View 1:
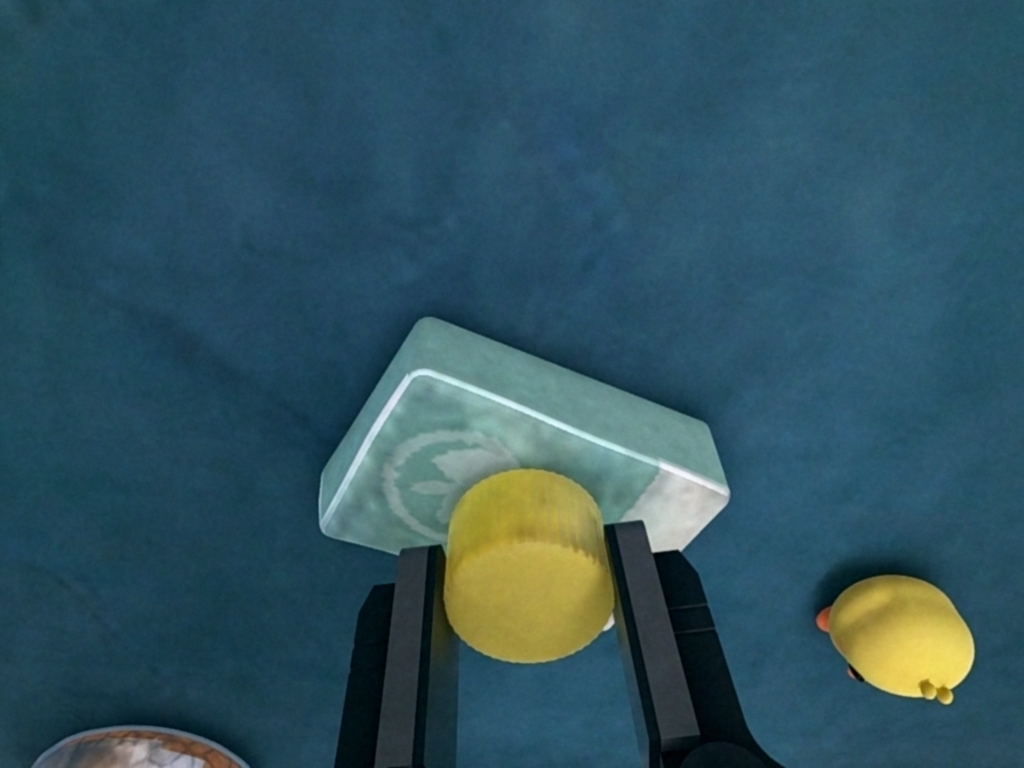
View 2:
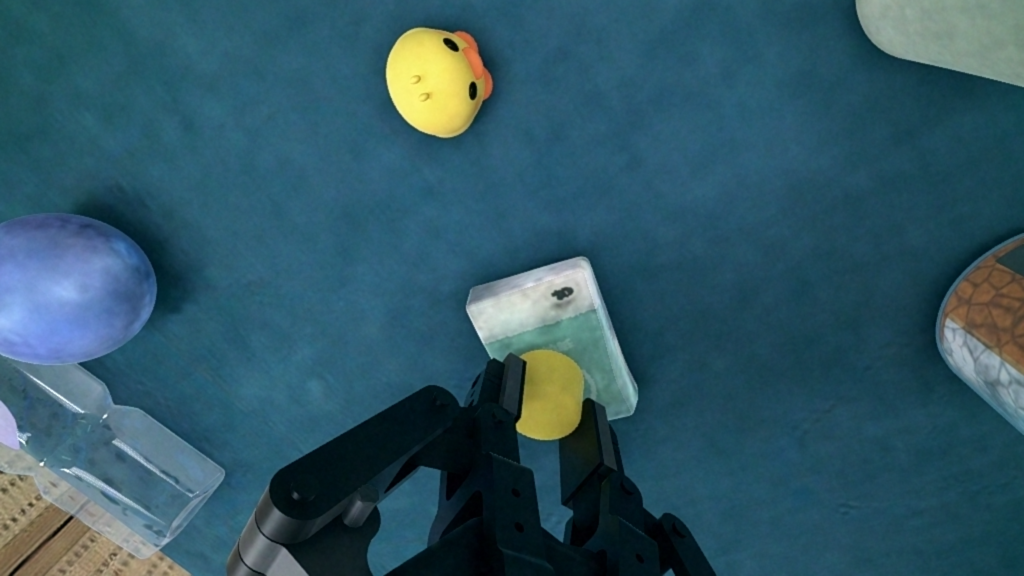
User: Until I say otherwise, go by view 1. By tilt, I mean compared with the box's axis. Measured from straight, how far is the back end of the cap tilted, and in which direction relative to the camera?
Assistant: 6°, toward the camera
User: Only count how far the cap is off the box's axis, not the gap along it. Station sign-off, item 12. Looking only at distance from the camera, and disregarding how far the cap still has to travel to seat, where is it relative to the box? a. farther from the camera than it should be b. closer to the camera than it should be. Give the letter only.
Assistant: b
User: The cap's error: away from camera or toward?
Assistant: Toward the camera.
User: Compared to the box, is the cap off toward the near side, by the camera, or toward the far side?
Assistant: Toward the near side, 4 mm.
